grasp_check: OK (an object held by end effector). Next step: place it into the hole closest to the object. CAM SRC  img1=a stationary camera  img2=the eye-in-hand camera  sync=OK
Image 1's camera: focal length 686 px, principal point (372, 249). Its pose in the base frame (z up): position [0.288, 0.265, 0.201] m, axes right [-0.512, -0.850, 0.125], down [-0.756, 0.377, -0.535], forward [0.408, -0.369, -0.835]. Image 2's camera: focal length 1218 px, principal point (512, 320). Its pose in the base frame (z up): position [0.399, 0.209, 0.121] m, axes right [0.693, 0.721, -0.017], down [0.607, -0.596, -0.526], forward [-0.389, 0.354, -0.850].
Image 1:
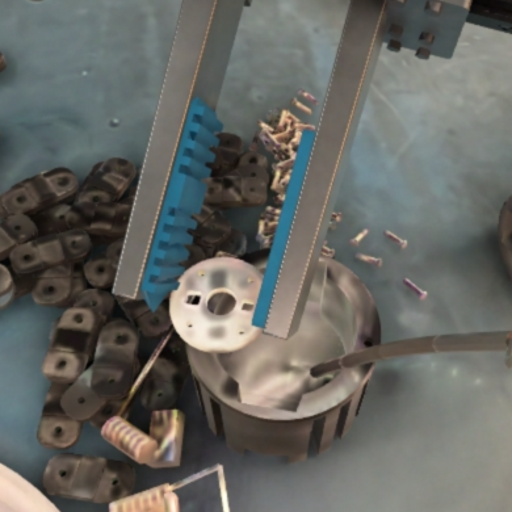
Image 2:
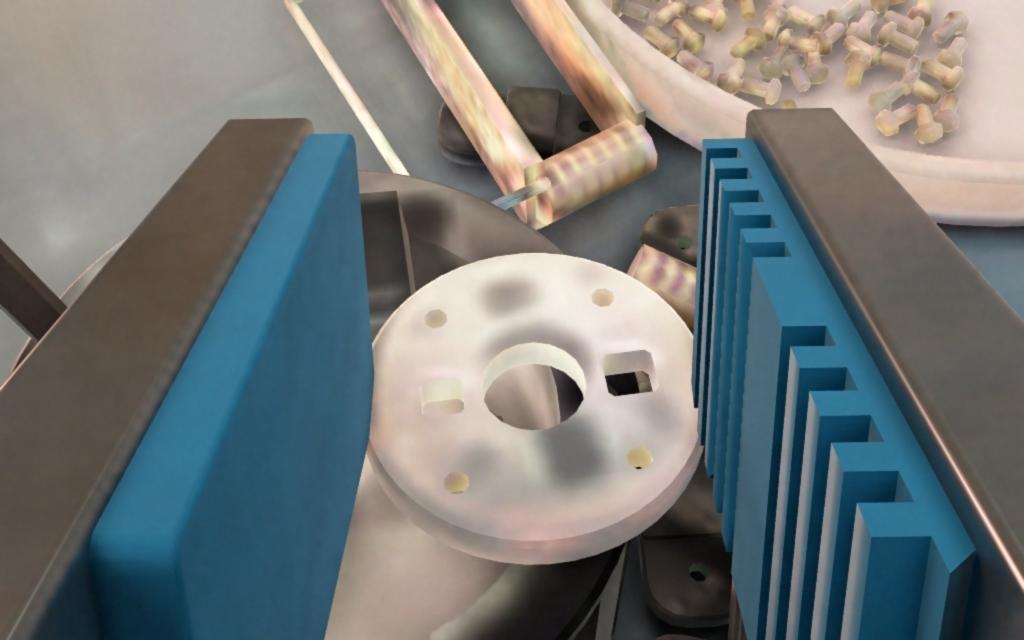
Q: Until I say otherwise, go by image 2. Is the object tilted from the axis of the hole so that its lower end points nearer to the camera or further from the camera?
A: Nearer
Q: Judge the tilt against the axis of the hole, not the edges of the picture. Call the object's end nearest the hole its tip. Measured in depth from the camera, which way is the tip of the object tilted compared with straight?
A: Toward the camera
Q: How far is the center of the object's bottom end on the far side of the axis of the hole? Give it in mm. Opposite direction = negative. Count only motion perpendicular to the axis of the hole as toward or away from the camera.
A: -3.2
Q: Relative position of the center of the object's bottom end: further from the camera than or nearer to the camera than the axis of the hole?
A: Nearer
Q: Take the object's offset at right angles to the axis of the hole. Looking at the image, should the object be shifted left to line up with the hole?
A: Yes
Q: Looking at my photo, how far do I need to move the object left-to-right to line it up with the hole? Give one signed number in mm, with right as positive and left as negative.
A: -16.7 mm
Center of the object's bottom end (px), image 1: (221, 305)
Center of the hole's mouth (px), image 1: (285, 327)
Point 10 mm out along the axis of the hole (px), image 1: (285, 309)
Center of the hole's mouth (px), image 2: (312, 424)
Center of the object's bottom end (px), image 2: (533, 406)
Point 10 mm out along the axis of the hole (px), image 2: (290, 359)
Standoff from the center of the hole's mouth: 2.8 mm
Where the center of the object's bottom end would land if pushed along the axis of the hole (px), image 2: (533, 422)
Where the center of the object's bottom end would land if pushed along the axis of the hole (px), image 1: (222, 310)
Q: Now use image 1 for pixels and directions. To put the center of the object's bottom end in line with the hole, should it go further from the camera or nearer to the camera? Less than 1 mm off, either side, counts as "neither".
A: Nearer
